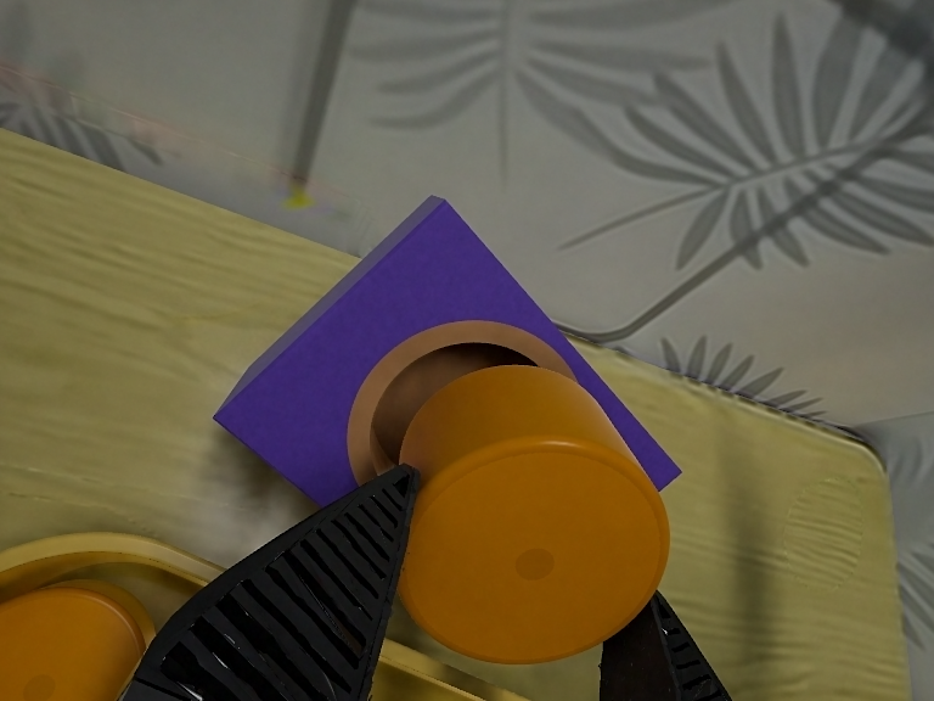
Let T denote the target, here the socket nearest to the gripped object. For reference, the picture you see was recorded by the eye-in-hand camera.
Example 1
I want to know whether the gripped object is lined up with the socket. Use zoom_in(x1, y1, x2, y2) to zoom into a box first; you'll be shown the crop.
zoom_in(180, 190, 650, 660)
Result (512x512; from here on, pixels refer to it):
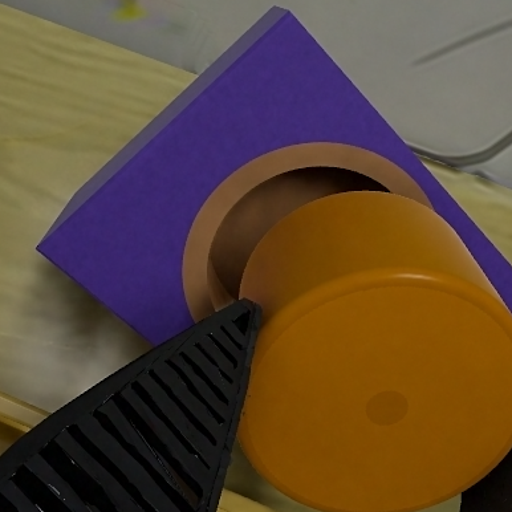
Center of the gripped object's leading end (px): [356, 296]
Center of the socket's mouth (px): [316, 270]
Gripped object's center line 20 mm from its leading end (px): [371, 349]
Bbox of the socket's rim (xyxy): [206, 166, 421, 365]
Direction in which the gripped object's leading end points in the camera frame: [-0.08, -0.35, 0.93]
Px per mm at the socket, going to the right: 3.8
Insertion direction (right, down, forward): [-0.14, -0.28, 0.95]
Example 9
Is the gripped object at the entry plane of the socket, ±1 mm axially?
No
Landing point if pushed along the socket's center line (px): [341, 261]
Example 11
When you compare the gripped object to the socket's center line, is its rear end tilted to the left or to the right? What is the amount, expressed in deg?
Left, 5 degrees
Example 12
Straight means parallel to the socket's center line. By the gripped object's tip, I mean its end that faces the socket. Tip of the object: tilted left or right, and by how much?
Right by 5°
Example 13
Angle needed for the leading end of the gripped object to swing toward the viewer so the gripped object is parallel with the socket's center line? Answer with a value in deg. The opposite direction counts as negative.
-3
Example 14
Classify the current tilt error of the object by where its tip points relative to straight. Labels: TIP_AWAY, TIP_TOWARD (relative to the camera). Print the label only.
TIP_TOWARD
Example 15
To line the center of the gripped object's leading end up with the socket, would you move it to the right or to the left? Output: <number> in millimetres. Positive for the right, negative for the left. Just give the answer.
-6.8
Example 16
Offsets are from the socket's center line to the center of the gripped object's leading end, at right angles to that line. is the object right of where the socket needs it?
yes
